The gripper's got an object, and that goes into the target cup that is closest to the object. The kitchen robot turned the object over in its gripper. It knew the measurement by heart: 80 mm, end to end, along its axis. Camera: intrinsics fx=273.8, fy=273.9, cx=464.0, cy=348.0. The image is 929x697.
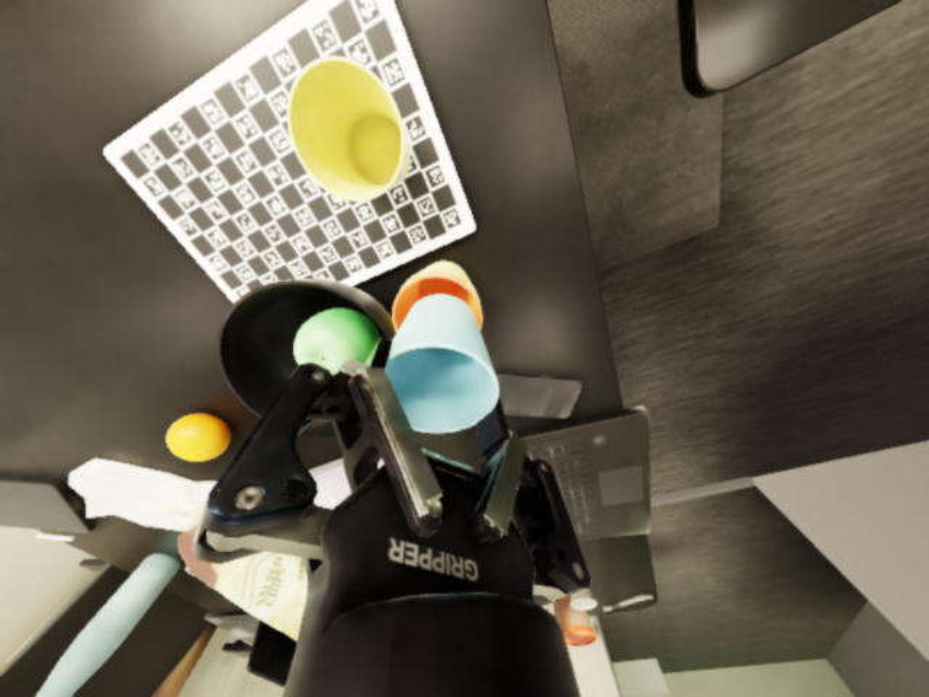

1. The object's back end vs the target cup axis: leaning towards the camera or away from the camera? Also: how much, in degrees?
7° away
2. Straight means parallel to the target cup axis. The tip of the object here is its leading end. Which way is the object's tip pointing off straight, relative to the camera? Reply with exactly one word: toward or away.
toward
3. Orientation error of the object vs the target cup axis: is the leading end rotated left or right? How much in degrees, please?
3° left
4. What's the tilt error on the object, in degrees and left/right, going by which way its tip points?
3° left
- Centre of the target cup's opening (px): (437, 320)
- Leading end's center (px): (442, 324)
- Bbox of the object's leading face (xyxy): [407, 293, 476, 351]
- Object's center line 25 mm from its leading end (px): (440, 341)
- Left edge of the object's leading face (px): (407, 317)
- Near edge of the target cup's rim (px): (446, 278)
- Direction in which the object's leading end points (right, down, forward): [-0.02, -0.61, 0.79]
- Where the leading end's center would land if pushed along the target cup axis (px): (442, 321)
